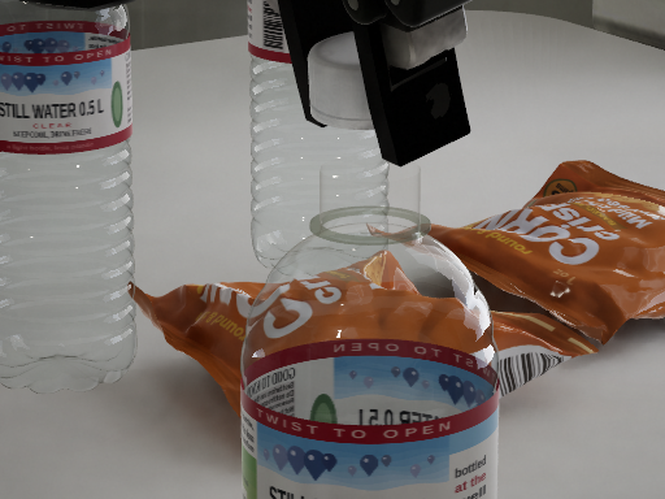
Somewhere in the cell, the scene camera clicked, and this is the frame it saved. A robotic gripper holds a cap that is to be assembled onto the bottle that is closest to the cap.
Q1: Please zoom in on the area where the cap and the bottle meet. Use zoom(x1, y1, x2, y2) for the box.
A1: zoom(240, 50, 520, 330)
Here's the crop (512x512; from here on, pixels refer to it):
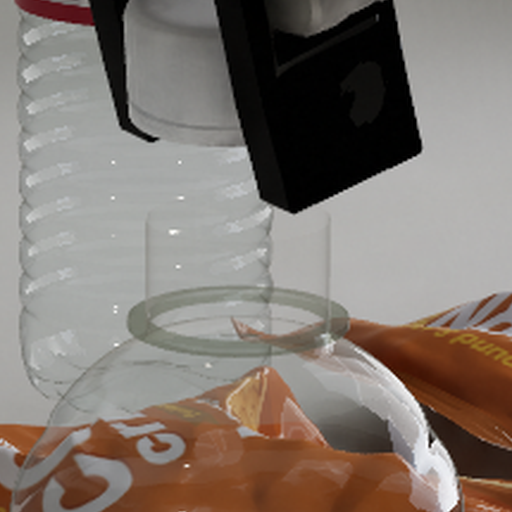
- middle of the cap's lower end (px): [238, 105]
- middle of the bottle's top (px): [238, 314]
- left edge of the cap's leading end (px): [128, 112]
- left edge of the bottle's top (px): [126, 314]
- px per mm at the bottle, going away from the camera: 2.1
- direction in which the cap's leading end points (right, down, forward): [0.07, 0.91, 0.41]
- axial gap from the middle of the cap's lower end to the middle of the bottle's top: 30.8 mm
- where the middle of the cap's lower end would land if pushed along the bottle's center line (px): [237, 332]

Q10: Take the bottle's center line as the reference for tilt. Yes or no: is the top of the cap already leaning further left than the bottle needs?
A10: yes

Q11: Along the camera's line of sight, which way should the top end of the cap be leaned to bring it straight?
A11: Away from the camera

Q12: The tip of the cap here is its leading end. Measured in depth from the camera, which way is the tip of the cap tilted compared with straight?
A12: Away from the camera

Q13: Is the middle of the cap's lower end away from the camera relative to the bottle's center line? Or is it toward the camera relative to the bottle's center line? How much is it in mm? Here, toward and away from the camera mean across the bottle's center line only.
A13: toward, 8.4 mm

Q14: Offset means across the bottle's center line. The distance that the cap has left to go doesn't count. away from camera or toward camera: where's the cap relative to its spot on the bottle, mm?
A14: toward camera, 8.4 mm
